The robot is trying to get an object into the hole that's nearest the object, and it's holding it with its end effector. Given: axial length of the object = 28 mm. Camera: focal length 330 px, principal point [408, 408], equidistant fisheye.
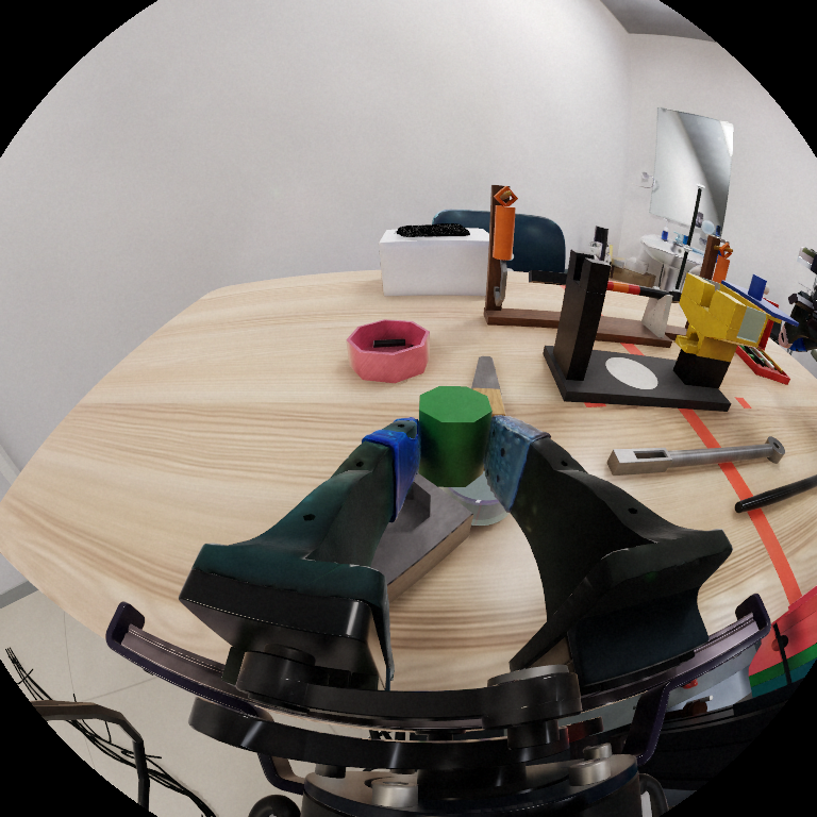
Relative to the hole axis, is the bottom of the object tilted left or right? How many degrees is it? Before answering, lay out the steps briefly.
Bottom at [450, 465]
20 mm back along its center line: [453, 422]
If it were straight, that would be at [453, 426]
The difference has a component of 0.6 px right
At about 2.88 px/mm, that's 0.6 / 2.88 = 0.2 mm
Its top leans asin(0.2 / 20) = 1° that way, so its bottom points left
Answer: left, 1°

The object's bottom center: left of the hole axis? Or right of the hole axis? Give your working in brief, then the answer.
Bottom at [450, 465], hole at [398, 504]
Gap along the axis ≈ 29.8 mm
Pushed straight in, it lands at [446, 509]
Its miss has a component of 47.6 px right
Scale that way ≈ 2.22 px/mm
Offset = 47.6 / 2.22 = 21.4 mm
Answer: right

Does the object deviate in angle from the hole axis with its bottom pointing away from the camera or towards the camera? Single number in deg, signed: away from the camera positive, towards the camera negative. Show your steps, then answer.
If it were straight, the object would be seen about 42° from end-on
It's seen about 49° from end-on
Its top leans 49 - 42 = 7° away from the camera, so its bottom points towards the camera
Answer: -7

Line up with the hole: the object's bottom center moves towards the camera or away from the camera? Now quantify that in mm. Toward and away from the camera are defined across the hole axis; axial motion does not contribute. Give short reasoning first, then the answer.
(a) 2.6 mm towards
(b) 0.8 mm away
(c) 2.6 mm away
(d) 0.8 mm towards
Bottom at [450, 465], hole at [398, 504]
Gap along the axis ≈ 29.8 mm
Pushed straight in, it lands at [446, 509]
Its miss has a component of 4.7 px towards the camera
Scale that way ≈ 1.8 px/mm
Offset = 4.7 / 1.8 = 2.6 mm
Answer: c

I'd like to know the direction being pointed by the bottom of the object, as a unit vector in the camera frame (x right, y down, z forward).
[0.01, 0.85, 0.52]

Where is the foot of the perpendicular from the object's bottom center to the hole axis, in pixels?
[394, 460]

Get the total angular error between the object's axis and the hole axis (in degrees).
7°
